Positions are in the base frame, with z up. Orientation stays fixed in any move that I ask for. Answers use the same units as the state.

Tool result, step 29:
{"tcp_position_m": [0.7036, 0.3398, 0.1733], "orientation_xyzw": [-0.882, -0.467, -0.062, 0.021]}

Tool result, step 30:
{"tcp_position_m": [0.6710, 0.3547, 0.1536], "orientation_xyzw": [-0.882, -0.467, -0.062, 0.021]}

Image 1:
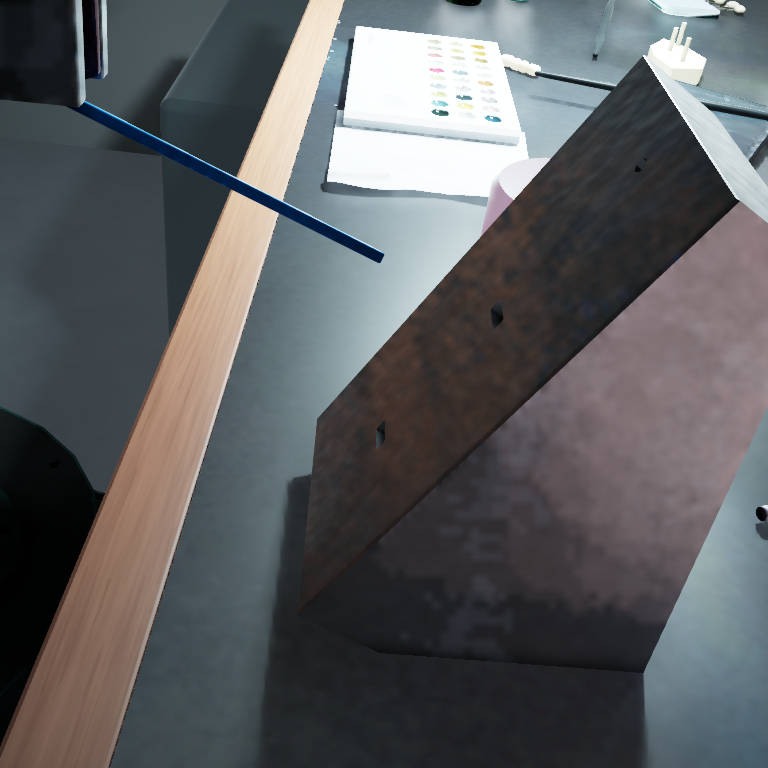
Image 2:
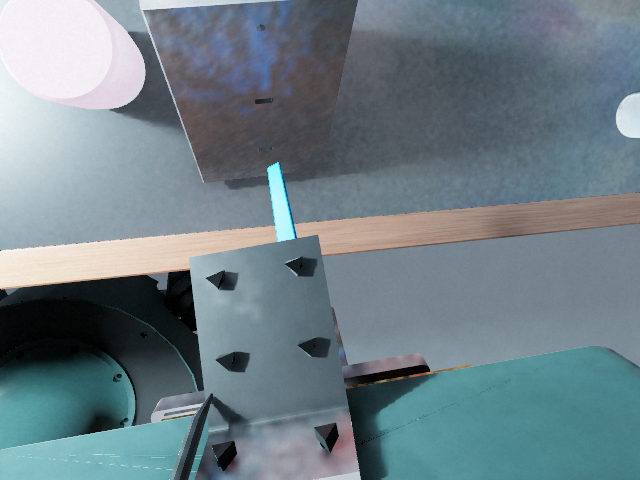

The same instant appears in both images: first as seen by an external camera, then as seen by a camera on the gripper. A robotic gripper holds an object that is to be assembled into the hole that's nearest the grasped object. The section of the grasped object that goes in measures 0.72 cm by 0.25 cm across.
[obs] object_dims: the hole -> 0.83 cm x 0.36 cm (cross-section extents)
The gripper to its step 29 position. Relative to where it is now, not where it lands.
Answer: [0.0326, -0.0149, 0.0197]
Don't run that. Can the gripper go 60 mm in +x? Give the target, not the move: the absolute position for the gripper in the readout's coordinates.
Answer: [0.7310, 0.3547, 0.1536]
